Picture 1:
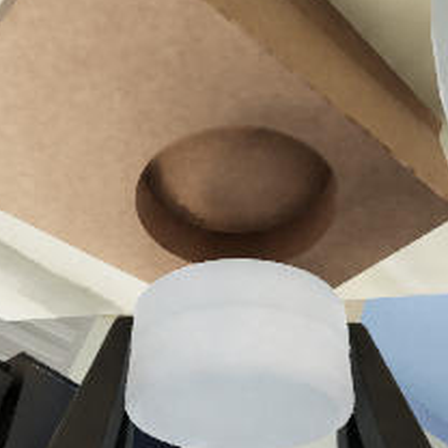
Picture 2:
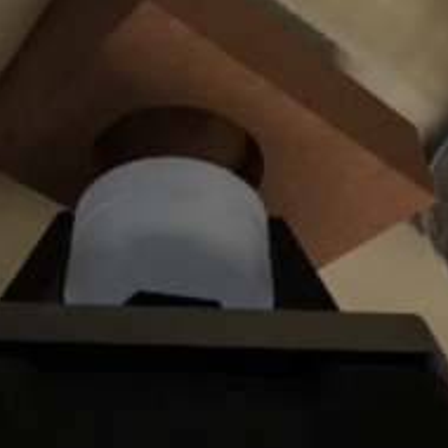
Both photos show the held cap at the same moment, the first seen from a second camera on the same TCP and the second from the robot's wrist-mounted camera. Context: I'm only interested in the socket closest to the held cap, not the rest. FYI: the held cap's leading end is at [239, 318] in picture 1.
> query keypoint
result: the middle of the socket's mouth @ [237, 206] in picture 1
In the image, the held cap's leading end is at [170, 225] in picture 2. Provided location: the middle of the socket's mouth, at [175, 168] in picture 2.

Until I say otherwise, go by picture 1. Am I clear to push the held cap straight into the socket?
Not yet. Tilt the held cap's back end 4° towards the camera, pivoting on its leading end. Shift the held cap 8.2 mm towards the camera. Then guide it straight in.
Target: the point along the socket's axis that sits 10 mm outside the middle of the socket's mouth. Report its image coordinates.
[238, 242]
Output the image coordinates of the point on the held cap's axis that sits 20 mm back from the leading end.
[239, 417]
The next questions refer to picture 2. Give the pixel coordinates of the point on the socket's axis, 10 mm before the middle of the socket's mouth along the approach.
[174, 201]
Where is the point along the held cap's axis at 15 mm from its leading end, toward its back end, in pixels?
[169, 285]
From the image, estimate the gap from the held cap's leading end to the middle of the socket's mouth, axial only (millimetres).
22.7 mm
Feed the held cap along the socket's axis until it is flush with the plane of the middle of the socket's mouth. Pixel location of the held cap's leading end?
[173, 145]
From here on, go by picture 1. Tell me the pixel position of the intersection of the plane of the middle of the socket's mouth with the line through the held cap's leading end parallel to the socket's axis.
[238, 232]
